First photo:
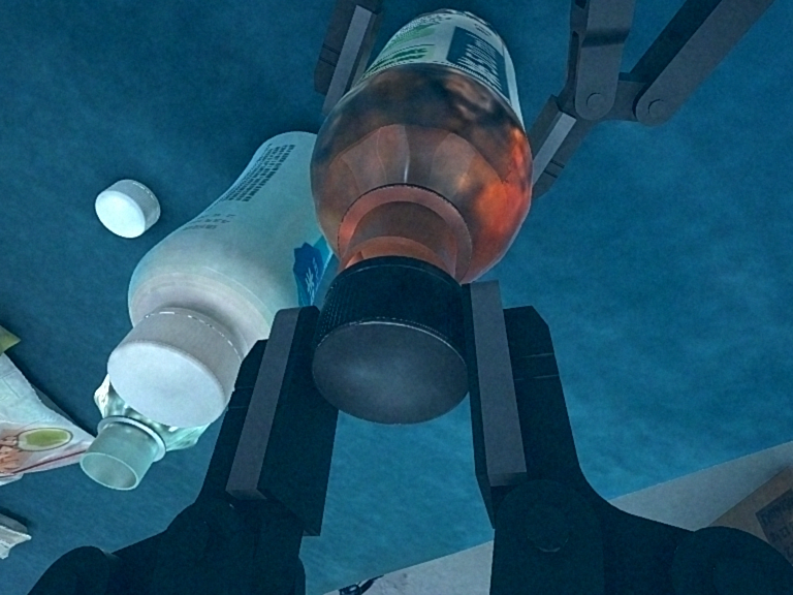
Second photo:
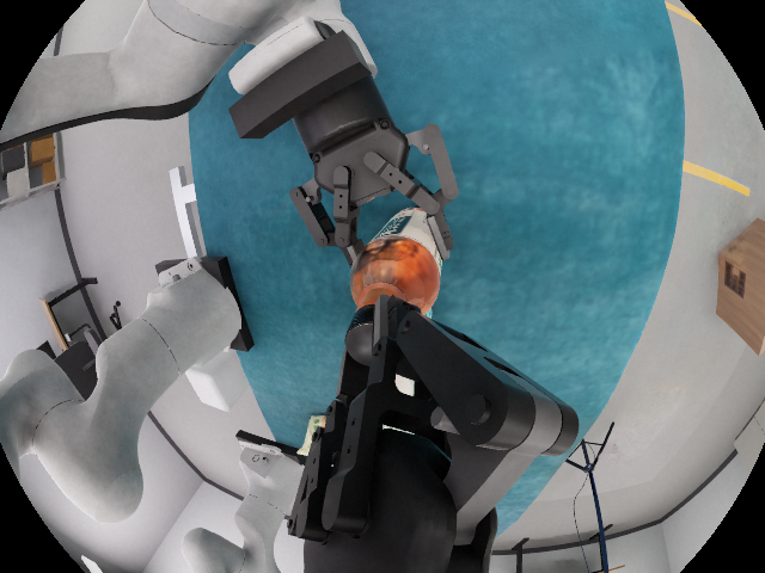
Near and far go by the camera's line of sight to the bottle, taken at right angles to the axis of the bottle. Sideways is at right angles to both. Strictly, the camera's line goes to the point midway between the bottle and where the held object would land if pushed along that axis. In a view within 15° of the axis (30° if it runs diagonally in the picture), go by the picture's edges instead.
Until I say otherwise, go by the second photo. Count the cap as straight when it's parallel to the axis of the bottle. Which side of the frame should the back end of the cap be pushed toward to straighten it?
Left
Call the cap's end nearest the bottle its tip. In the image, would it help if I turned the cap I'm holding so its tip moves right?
Yes
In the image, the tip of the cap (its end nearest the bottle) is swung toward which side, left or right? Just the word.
left
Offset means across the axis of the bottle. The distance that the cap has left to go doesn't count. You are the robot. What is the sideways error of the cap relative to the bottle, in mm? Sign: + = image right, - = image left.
+2.5 mm
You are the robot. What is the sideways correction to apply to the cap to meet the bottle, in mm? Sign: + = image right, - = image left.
-2.5 mm
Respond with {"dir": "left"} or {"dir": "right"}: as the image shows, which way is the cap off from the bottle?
{"dir": "right"}
